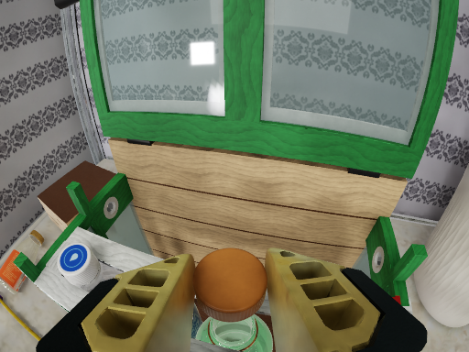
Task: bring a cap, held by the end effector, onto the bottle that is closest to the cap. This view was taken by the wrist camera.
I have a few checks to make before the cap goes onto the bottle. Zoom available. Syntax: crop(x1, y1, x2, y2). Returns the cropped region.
crop(150, 192, 310, 352)
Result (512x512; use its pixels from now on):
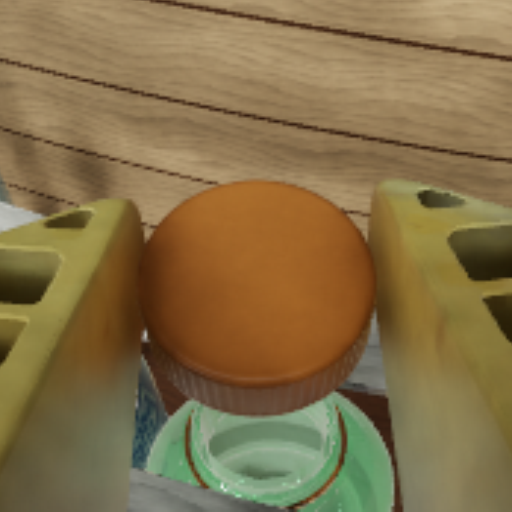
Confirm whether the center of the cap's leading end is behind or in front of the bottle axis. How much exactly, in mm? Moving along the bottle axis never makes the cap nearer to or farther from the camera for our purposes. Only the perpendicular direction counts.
4.7 mm behind
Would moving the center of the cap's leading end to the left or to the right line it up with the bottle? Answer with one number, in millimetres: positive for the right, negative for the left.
0.4
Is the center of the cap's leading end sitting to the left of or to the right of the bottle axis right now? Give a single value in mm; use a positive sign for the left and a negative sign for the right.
0.4
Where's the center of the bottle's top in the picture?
[264, 421]
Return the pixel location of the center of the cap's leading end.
[257, 314]
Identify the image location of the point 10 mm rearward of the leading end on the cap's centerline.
[256, 282]
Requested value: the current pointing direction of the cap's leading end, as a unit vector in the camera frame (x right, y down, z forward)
[0.00, 0.79, 0.62]
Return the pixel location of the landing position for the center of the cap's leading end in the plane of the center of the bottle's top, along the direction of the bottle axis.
[261, 396]
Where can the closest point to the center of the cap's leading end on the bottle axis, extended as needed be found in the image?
[261, 344]
